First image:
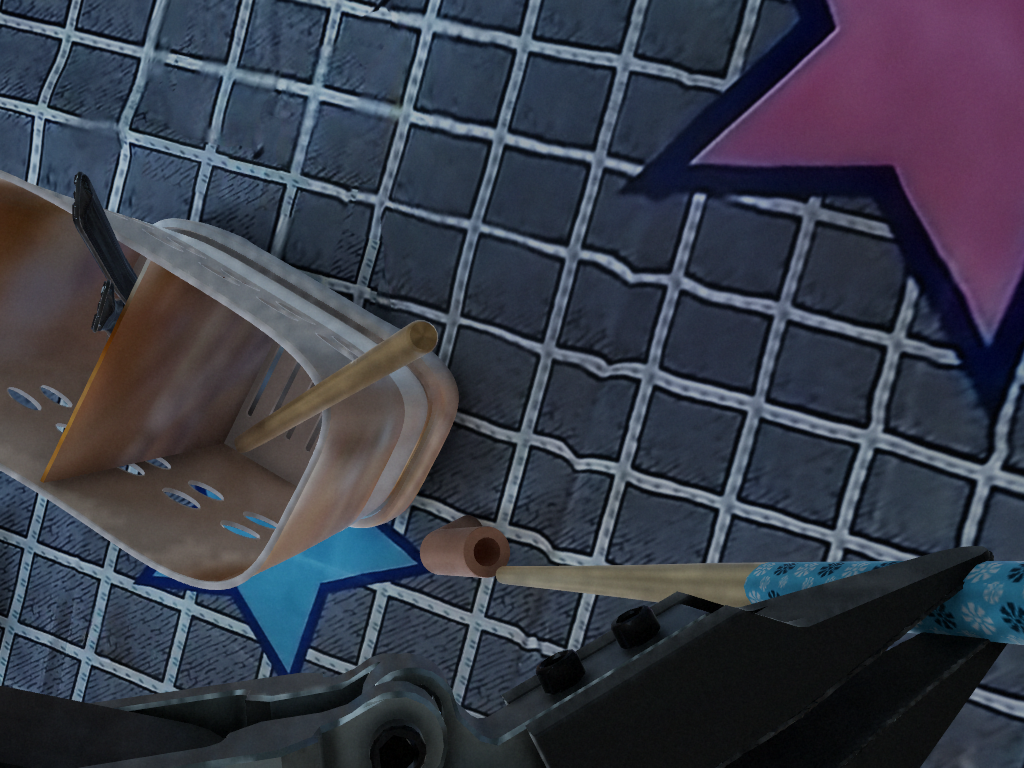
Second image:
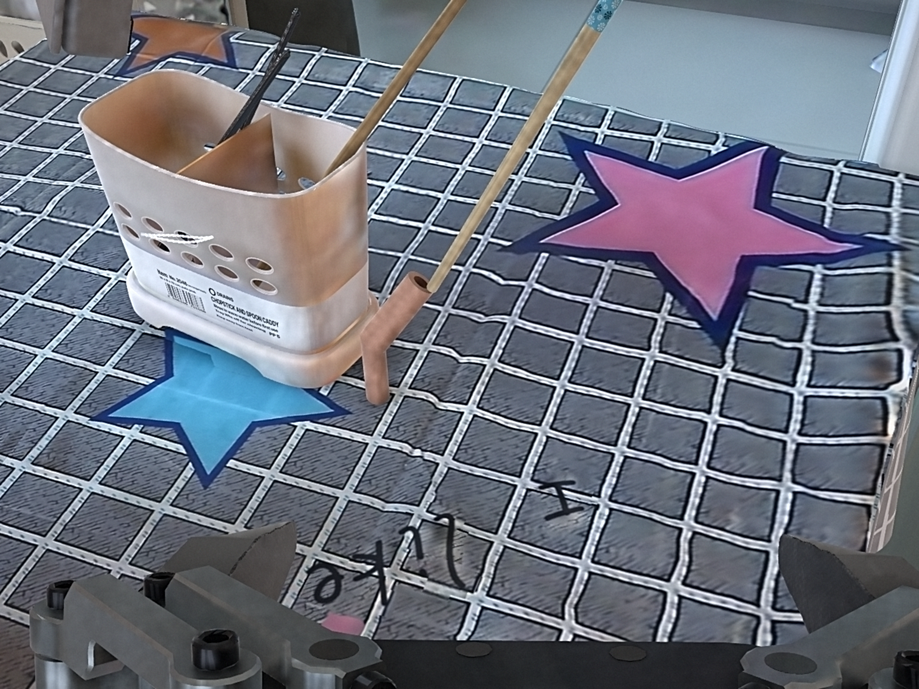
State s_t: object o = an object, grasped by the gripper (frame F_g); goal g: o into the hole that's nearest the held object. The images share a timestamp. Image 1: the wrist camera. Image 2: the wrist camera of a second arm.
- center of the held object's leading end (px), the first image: [503, 574]
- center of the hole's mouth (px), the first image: [487, 551]
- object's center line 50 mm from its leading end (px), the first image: [553, 577]
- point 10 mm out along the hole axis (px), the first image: [498, 551]
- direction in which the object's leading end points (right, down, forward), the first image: [-0.29, 0.18, 0.94]
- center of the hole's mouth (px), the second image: [421, 282]
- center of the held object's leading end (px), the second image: [430, 289]
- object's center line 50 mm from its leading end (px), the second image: [477, 214]
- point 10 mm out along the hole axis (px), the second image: [431, 268]
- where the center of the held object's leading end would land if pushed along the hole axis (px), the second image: [427, 293]
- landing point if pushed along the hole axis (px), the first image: [499, 574]
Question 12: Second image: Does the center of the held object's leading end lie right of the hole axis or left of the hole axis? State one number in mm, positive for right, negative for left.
6.5
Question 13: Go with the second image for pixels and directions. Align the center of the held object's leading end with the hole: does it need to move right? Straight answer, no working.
no
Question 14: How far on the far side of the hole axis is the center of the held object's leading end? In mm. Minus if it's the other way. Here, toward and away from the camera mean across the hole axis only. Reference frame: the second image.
-6.1
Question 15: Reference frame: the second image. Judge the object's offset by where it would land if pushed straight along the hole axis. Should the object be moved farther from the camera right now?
Yes
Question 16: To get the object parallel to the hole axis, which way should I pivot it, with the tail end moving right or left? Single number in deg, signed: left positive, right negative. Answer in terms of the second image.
-6
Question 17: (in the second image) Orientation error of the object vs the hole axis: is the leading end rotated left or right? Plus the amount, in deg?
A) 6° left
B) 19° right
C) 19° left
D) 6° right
D
